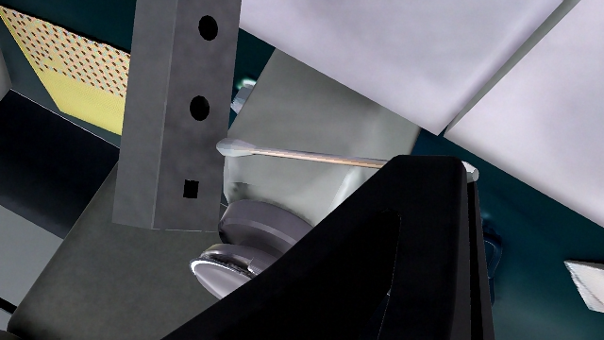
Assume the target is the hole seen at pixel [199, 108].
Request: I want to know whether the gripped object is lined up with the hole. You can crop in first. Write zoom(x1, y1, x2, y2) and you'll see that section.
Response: zoom(170, 90, 320, 240)
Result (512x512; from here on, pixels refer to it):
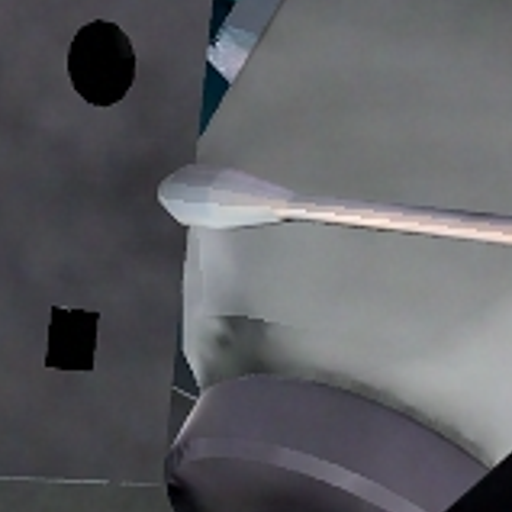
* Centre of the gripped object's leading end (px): x=169, y=192
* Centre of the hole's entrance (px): x=102, y=63
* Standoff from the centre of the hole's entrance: 1.7 mm
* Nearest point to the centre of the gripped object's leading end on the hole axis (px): x=116, y=63
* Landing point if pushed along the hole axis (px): x=154, y=192
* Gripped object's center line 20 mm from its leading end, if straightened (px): x=362, y=198
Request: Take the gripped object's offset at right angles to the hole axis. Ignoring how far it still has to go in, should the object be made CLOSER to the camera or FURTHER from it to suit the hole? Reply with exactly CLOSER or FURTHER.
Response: CLOSER
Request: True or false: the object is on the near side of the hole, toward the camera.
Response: False
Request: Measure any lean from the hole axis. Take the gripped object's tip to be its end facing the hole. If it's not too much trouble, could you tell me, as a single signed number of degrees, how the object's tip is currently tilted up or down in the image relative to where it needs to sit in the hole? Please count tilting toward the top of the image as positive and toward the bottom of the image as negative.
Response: +2.8°
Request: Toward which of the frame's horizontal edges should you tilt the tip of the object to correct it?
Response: Toward the bottom edge
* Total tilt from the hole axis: 3.4°
